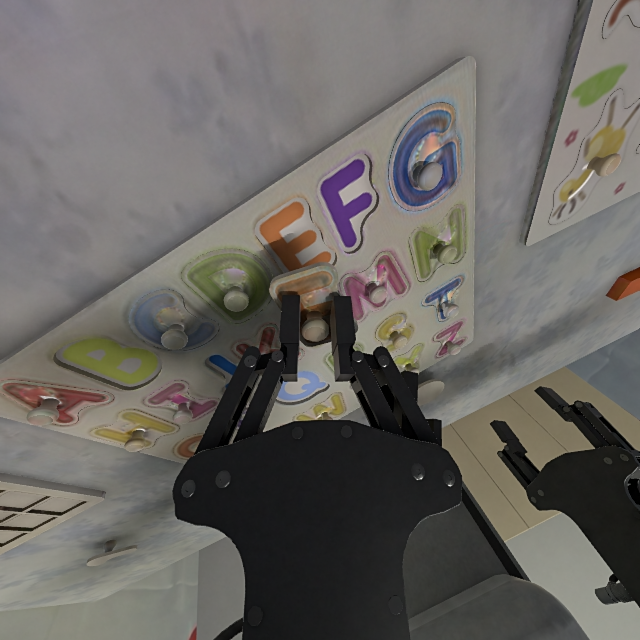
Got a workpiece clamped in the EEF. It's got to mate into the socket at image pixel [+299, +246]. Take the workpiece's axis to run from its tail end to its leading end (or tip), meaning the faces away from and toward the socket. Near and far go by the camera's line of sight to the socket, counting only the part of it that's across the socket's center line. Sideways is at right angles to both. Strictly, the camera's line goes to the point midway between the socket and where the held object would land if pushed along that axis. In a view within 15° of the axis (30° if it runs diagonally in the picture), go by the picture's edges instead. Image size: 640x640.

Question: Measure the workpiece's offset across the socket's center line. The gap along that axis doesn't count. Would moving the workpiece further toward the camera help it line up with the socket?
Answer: Yes

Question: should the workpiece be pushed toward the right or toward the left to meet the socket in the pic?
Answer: toward the right

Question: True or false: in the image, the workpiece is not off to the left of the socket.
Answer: False

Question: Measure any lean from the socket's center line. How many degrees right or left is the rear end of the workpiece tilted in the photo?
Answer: 15° left.

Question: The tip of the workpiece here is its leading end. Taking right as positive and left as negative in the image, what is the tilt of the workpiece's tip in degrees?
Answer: 15°

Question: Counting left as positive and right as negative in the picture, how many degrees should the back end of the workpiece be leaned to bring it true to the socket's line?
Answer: -15°

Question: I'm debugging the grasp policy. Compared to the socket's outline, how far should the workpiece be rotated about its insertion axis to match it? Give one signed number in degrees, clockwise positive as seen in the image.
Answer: -8°

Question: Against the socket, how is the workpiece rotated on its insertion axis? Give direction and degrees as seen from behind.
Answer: Clockwise 8°

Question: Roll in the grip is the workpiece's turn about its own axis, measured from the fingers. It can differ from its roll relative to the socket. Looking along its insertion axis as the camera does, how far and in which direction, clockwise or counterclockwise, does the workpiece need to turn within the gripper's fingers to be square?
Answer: It needs to turn 23° clockwise in the fingers.
